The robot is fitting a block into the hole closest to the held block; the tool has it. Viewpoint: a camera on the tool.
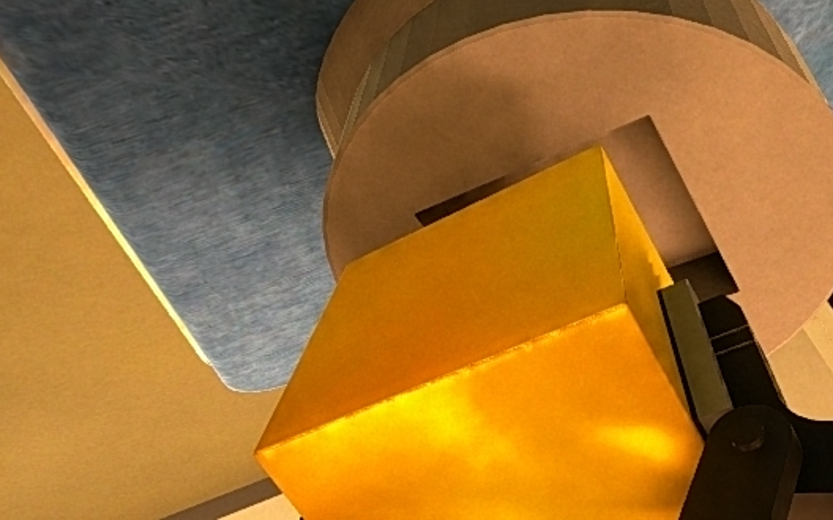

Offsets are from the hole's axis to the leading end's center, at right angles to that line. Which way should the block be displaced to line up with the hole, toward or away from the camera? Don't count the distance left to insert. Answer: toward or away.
away
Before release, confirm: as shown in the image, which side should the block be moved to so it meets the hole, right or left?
Right
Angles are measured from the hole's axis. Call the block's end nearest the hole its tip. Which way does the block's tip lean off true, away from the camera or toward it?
Away
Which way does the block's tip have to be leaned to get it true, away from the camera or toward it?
Toward
